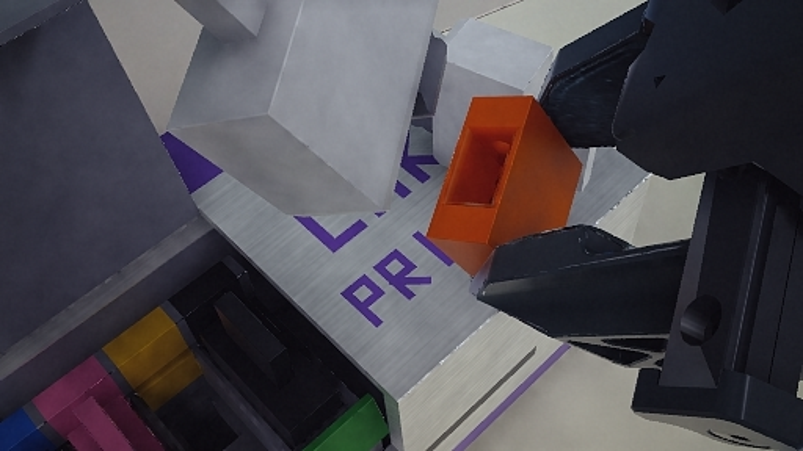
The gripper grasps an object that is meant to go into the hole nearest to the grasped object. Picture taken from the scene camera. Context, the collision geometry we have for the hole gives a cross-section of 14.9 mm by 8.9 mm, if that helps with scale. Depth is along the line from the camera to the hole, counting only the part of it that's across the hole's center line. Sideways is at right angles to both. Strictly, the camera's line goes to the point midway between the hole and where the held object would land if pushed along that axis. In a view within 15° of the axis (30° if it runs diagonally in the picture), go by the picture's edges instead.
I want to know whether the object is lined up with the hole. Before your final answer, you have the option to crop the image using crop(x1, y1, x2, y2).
crop(260, 0, 590, 330)
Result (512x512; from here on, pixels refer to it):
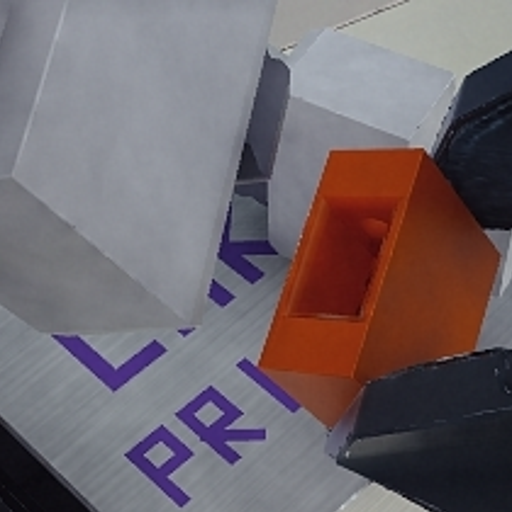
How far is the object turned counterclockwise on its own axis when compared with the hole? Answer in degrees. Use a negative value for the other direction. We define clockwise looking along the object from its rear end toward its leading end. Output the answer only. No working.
+7
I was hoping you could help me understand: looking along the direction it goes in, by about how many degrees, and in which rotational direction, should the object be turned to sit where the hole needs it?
7° clockwise
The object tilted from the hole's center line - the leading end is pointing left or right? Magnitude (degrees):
1° left
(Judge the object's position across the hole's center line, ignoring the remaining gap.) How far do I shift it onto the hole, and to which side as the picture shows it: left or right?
2.5 mm to the left
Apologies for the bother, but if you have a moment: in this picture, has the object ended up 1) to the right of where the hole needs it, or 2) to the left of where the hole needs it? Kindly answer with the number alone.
1
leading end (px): [261, 141]
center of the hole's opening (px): [341, 256]
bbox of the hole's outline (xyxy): [289, 200, 395, 316]
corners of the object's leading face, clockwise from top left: [247, 98], [296, 90], [275, 186], [225, 192]
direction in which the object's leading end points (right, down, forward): [0.52, 0.43, 0.74]
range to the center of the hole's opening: 16.6 cm
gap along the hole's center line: 24.1 mm
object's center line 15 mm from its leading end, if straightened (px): [187, 62]
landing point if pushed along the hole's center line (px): [358, 245]
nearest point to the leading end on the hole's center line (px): [243, 154]
